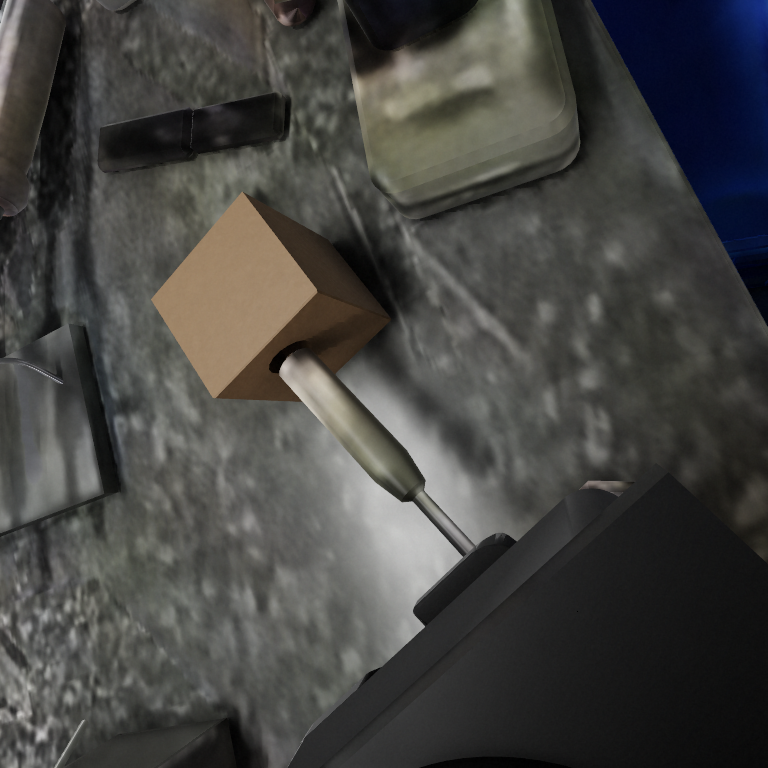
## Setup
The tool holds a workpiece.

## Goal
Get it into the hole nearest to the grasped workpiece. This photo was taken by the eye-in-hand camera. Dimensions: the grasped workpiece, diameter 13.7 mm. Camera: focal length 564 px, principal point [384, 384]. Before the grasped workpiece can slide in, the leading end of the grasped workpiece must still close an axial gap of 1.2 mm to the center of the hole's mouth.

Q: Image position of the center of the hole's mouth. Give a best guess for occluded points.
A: [290, 357]

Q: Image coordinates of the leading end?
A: [292, 359]

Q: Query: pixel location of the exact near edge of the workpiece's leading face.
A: [287, 352]

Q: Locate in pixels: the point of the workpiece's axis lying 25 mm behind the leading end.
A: [339, 410]

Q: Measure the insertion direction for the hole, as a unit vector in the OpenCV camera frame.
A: [-0.58, -0.76, 0.31]

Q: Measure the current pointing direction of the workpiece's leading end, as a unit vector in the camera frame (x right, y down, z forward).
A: [-0.66, -0.67, 0.35]

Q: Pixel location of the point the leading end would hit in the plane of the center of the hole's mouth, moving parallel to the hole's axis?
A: [290, 357]

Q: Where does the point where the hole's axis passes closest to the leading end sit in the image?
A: [292, 359]

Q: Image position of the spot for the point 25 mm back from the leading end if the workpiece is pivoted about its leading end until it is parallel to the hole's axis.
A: [333, 416]

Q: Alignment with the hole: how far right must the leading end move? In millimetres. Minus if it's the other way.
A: 0.0

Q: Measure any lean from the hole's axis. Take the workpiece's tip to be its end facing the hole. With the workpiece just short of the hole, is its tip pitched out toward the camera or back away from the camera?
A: Back away from the camera

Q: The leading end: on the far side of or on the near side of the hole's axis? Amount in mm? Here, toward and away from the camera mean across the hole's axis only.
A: 0.0 mm

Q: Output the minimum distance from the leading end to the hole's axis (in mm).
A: 0.0 mm
